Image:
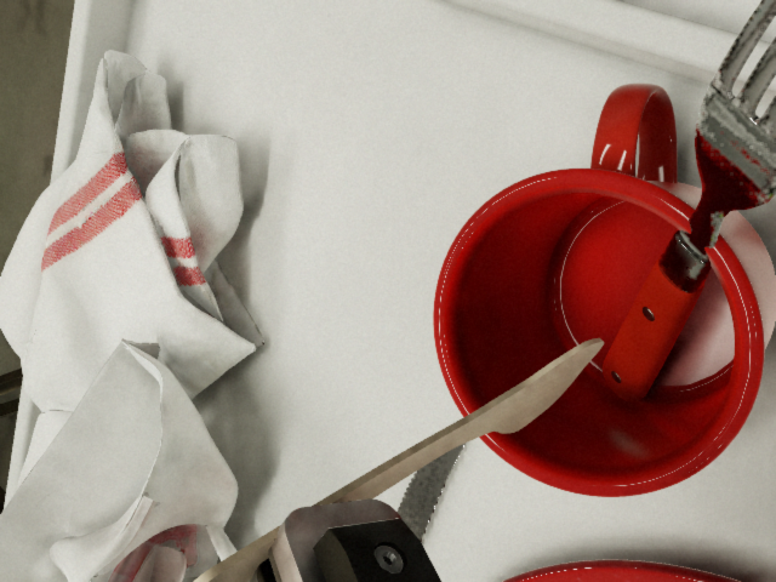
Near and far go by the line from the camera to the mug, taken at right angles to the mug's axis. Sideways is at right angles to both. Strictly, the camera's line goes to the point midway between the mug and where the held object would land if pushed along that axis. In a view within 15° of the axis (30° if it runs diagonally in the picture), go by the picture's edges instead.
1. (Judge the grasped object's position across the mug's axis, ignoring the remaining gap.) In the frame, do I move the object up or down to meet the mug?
up
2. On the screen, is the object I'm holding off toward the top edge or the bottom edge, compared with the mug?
bottom
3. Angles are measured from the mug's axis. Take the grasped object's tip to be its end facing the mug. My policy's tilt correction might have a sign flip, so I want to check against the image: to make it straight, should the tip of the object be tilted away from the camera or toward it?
The tip should be tilted away from the camera.
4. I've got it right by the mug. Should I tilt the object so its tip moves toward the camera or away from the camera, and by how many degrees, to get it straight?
Tip away from the camera, 6°
